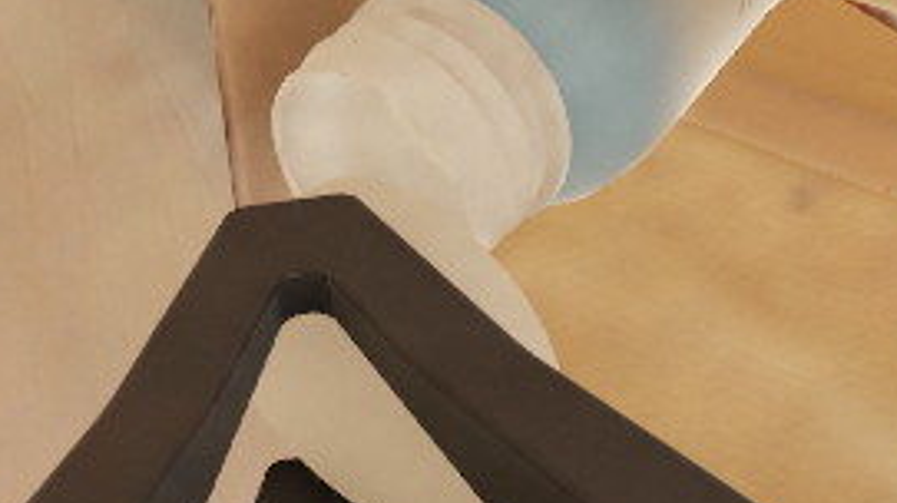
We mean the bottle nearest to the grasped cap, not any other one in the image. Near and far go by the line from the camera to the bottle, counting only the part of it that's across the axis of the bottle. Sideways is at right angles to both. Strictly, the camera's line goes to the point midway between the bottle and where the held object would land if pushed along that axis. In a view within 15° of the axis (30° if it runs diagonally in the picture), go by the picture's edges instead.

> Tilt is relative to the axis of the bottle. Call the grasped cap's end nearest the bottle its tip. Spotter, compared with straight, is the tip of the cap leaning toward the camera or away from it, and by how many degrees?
Toward the camera, 1.6°

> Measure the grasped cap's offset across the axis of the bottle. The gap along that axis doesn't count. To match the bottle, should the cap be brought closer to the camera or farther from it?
Farther

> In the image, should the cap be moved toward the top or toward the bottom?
Top

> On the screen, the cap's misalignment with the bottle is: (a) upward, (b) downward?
(b) downward
